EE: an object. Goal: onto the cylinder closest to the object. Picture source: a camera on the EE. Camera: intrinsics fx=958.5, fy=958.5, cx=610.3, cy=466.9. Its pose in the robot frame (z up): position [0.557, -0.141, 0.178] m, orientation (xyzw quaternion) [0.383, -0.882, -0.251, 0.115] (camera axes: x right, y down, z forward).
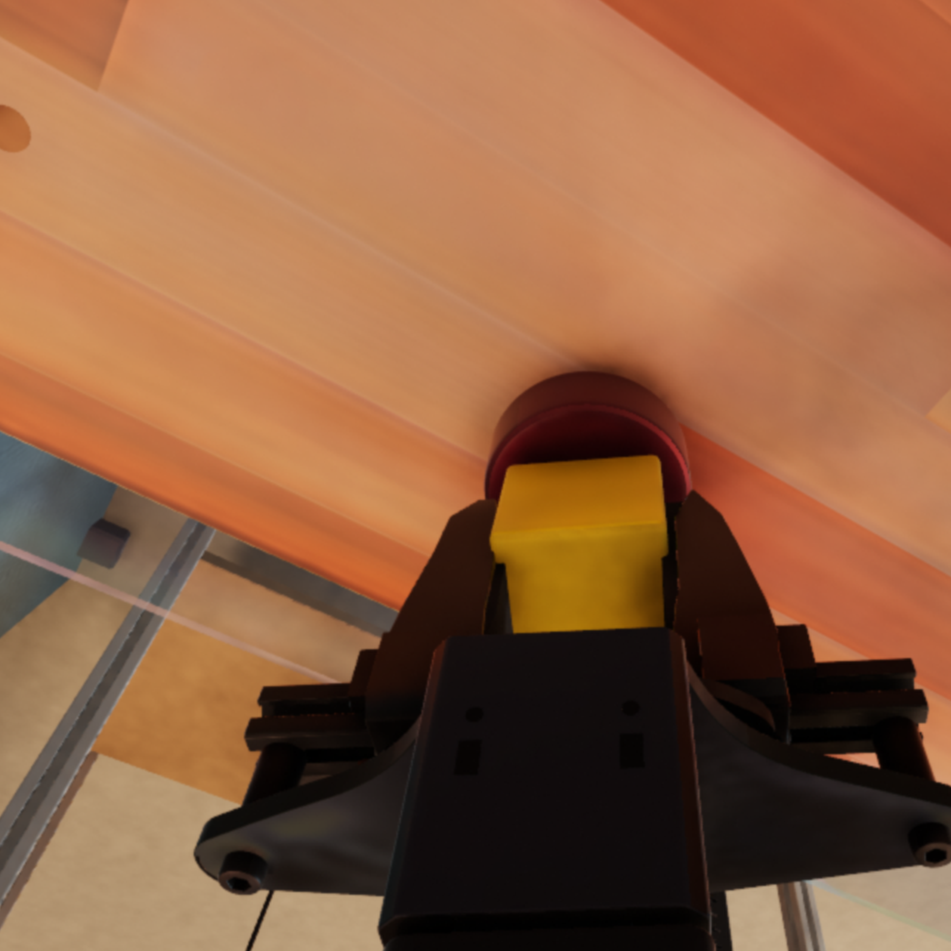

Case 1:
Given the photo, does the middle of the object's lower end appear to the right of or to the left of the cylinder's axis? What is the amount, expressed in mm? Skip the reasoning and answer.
Right, 0.4 mm
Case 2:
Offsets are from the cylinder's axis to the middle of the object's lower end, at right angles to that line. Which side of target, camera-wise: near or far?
Far.
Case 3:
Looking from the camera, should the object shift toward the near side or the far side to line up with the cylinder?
Near side
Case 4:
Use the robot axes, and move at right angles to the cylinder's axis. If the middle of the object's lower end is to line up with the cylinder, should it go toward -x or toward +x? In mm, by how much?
+x, 2.5 mm
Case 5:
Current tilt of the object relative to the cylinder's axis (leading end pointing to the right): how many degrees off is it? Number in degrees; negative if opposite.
1
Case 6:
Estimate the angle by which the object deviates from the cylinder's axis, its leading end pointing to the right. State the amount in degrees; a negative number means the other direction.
1
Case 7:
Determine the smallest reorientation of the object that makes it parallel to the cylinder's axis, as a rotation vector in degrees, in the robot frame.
[-5, -6, 0]
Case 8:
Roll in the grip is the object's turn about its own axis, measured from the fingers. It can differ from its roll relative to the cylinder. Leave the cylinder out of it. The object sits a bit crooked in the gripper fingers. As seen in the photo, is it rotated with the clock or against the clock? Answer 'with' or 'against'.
against
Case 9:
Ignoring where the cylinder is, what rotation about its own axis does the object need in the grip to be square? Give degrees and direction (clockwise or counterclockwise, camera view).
2° clockwise
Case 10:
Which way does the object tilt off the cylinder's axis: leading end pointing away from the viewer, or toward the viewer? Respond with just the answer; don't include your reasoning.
Away
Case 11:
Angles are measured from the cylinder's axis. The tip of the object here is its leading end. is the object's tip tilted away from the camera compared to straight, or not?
yes
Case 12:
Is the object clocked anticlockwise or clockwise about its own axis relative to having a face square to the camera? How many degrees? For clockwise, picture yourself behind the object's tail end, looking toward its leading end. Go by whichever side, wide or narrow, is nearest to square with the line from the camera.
Anticlockwise, 8°
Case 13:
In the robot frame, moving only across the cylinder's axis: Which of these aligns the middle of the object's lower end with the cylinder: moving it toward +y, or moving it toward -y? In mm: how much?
-y, 1.9 mm
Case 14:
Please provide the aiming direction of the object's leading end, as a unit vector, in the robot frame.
[-0.11, 0.08, -0.99]
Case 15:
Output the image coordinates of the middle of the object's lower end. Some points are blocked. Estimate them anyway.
[589, 524]
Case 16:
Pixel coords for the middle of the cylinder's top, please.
[587, 498]
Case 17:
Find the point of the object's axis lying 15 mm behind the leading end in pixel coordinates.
[587, 561]
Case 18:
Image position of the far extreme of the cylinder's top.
[586, 579]
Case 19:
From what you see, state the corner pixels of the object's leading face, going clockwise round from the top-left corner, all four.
[506, 463], [659, 452], [668, 581], [523, 591]
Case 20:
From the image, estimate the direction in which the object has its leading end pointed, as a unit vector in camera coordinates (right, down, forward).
[0.01, -0.41, 0.91]
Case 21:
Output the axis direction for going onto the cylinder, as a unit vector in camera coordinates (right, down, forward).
[-0.01, -0.53, 0.85]
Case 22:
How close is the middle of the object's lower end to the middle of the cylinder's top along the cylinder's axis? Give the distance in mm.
4.7 mm
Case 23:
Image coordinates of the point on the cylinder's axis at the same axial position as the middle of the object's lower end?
[587, 511]
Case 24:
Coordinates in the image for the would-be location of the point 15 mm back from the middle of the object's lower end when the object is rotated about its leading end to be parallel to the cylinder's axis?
[588, 571]
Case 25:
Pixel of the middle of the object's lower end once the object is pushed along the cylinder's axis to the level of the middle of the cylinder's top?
[589, 510]
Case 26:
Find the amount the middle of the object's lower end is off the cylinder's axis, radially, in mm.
3.1 mm
